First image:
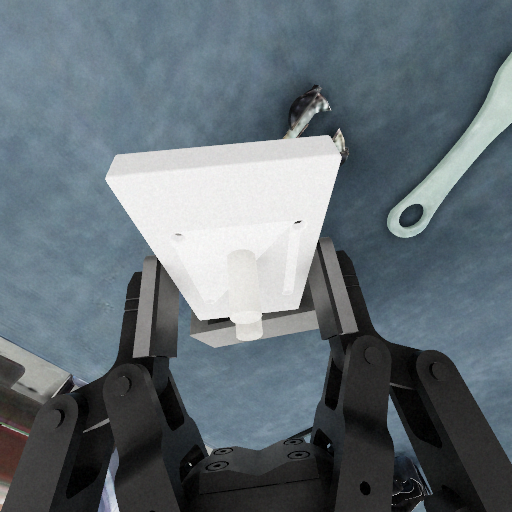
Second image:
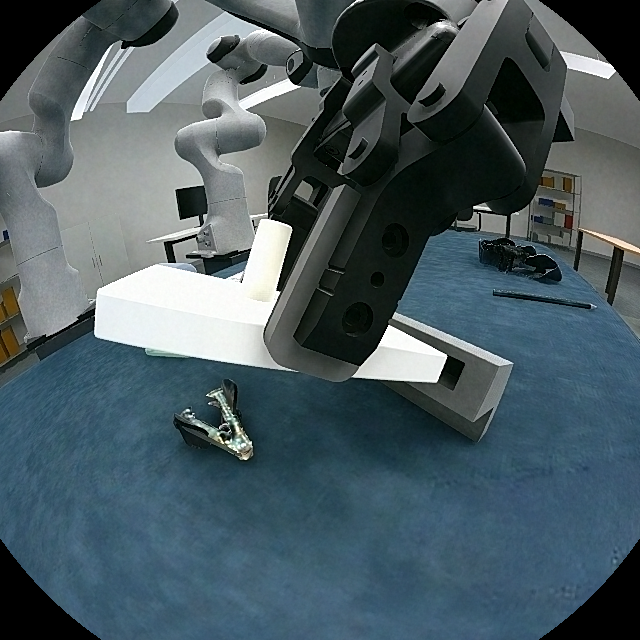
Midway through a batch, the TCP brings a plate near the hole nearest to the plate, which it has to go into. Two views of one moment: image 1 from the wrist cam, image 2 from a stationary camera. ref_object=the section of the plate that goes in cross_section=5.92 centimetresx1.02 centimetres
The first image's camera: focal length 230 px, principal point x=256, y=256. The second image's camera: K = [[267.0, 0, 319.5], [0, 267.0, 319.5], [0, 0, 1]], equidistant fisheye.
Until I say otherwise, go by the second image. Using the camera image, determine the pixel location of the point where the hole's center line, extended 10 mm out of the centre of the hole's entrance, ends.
x=387, y=346
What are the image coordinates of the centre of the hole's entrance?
x=400, y=347
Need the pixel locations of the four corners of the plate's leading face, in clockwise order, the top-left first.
x=361, y=311, x=449, y=356, x=438, y=383, x=355, y=330
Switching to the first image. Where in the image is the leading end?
x=248, y=306
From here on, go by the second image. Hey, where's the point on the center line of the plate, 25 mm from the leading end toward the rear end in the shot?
x=343, y=330
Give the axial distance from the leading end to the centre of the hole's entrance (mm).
7.5
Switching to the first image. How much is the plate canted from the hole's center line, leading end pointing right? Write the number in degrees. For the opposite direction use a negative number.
-14
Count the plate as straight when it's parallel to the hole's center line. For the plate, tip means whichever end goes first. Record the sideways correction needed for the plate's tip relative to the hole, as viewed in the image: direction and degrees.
Right, 14°
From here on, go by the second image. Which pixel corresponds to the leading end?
x=393, y=340
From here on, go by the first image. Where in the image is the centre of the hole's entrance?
x=251, y=306
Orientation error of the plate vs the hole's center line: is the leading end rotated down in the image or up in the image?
down
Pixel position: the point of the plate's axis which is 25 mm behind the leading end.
x=245, y=287
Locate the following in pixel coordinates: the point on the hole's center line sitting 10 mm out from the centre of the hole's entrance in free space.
x=246, y=301
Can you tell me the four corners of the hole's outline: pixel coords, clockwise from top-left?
x=208, y=307, x=296, y=288, x=300, y=306, x=207, y=324
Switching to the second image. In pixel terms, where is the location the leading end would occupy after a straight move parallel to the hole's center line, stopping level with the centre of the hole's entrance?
x=402, y=341
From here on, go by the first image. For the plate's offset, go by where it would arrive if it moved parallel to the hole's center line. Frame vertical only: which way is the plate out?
Toward the bottom
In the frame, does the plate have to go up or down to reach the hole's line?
It has to go up in the frame.
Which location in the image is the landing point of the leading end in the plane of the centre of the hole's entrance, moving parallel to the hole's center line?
x=252, y=311
